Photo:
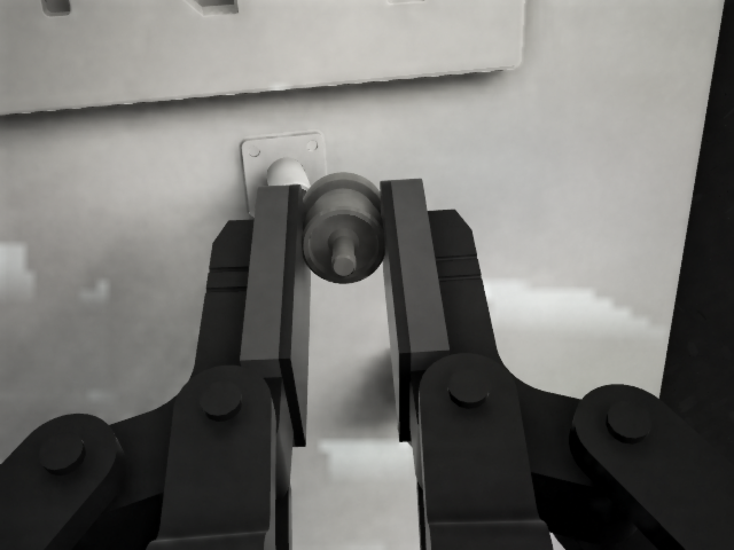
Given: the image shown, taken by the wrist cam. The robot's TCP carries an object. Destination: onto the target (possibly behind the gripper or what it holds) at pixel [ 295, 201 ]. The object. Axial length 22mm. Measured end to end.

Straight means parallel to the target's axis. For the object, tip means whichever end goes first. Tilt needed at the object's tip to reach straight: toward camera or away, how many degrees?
Toward, 4°
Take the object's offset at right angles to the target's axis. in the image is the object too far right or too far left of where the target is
too far right
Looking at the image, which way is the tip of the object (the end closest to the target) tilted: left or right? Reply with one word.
right
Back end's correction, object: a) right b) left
a
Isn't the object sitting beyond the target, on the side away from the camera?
No
